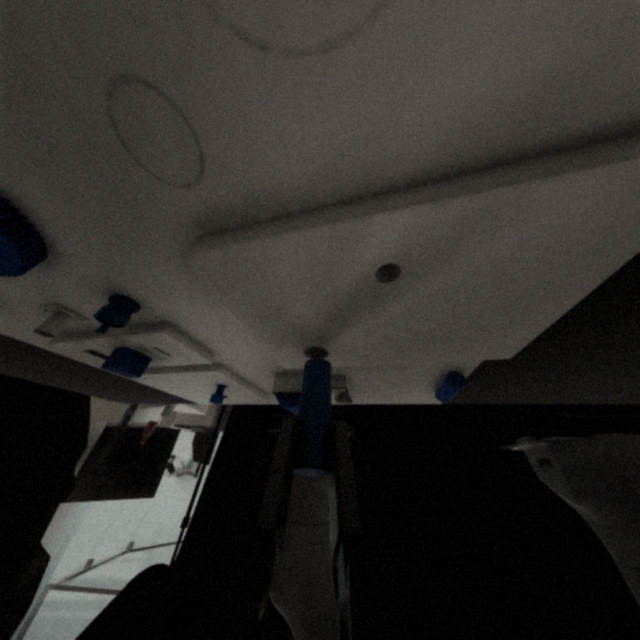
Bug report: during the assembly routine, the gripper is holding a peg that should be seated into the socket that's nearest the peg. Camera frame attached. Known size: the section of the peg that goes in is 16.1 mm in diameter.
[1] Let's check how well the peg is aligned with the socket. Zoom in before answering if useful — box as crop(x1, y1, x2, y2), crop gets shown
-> crop(180, 280, 370, 470)
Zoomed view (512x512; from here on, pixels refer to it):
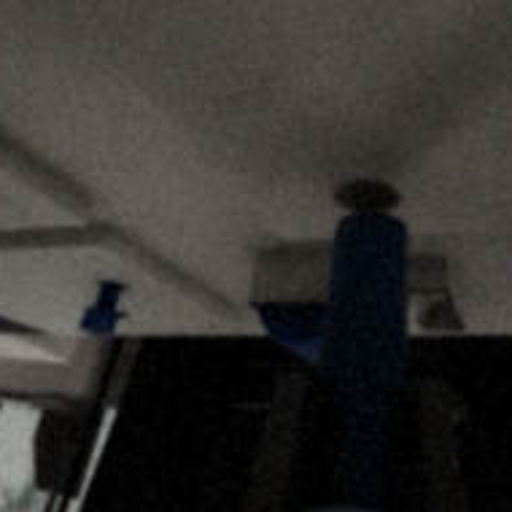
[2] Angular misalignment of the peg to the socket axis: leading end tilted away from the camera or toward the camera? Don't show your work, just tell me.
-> Away
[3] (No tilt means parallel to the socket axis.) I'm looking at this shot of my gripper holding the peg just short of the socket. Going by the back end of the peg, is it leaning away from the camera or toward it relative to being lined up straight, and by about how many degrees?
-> Toward the camera, 11°
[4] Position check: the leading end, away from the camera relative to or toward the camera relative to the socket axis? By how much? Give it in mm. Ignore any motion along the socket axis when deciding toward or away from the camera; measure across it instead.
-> 8 mm toward
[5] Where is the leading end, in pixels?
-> (371,230)
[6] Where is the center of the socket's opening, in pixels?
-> (366,197)
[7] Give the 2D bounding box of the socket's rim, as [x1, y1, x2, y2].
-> [332, 181, 400, 212]
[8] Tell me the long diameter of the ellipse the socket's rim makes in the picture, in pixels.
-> 68
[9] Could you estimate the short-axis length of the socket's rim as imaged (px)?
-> 31
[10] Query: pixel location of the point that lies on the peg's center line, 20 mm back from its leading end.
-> (366,320)
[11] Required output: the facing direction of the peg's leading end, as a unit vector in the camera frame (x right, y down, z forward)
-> [0.04, -0.67, 0.74]
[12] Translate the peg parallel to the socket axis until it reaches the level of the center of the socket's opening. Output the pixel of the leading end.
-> (375,181)
